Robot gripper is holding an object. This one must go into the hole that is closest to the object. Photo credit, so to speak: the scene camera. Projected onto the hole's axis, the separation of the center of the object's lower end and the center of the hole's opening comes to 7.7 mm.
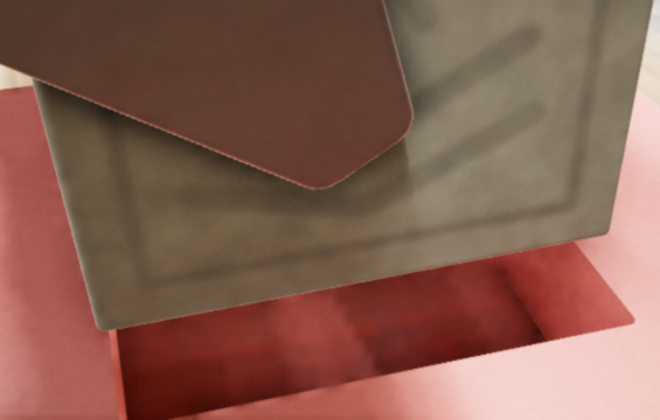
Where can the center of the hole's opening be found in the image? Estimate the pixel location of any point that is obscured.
(323, 211)
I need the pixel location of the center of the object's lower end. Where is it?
(308, 165)
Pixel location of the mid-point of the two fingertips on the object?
(283, 42)
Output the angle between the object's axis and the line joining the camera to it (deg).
60°
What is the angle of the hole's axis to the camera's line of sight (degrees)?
50°
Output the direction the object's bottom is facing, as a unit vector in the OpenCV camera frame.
[0.07, 0.83, 0.55]
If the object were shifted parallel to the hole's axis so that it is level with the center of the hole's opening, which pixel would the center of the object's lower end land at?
(306, 210)
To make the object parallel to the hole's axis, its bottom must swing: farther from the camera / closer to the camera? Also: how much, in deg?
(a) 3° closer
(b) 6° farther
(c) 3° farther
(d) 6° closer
b
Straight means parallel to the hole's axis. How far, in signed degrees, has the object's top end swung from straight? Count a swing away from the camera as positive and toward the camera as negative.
+6°
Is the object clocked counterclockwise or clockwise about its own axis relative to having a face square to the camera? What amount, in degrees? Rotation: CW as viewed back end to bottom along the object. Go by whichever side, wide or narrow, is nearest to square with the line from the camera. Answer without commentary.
Counterclockwise, 12°
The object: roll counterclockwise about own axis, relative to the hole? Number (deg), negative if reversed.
-2
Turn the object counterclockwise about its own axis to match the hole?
Yes
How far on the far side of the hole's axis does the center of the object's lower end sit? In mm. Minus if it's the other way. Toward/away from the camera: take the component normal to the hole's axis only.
0.1
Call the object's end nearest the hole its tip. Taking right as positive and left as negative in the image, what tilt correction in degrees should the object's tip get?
-5°
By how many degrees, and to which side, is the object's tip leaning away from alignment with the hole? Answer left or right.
5 degrees, right
